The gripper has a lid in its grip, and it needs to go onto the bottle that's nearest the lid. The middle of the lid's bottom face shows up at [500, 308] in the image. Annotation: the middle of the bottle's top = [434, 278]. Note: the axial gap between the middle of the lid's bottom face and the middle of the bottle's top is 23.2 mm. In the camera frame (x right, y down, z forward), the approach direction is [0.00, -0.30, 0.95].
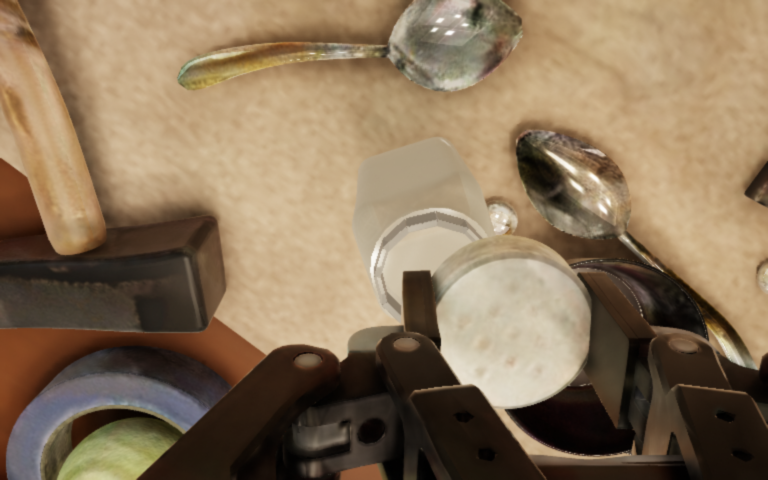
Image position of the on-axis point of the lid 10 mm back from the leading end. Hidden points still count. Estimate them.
[507, 325]
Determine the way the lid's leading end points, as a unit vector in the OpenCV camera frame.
[-0.01, -0.30, 0.95]
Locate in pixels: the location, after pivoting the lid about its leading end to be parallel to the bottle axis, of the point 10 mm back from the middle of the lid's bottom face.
[506, 325]
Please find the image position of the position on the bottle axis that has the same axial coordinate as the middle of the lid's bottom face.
[441, 310]
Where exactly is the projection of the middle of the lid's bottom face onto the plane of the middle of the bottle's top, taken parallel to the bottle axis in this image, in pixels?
[487, 277]
